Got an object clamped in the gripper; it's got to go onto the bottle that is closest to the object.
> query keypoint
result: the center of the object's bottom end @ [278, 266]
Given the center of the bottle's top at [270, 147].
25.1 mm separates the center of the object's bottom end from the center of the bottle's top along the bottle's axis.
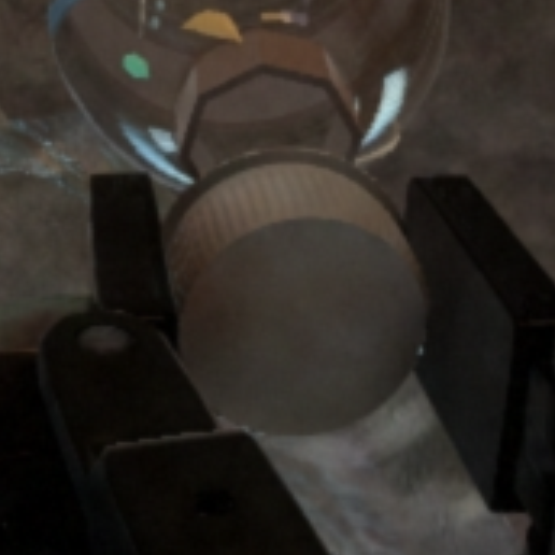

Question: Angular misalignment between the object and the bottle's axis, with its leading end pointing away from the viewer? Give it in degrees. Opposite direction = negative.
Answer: 6
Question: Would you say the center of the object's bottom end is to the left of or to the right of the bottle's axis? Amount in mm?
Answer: left, 1.2 mm
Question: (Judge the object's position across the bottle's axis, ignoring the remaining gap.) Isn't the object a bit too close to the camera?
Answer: No
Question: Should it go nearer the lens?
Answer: Yes
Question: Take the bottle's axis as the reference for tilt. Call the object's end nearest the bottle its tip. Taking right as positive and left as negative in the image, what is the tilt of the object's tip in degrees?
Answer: -6°
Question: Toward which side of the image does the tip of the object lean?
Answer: Left
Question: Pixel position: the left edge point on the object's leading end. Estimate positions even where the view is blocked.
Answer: [151, 291]
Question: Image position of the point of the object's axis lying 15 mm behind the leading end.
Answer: [301, 327]
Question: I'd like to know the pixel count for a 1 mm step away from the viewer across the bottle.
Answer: 6.7
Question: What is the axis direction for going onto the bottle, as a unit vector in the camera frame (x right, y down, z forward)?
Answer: [0.03, -0.46, 0.89]
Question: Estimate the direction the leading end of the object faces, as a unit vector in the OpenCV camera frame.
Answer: [-0.04, -0.36, 0.93]
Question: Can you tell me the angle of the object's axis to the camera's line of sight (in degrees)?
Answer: 28°
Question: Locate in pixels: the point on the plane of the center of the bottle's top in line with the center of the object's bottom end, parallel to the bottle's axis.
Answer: [263, 165]
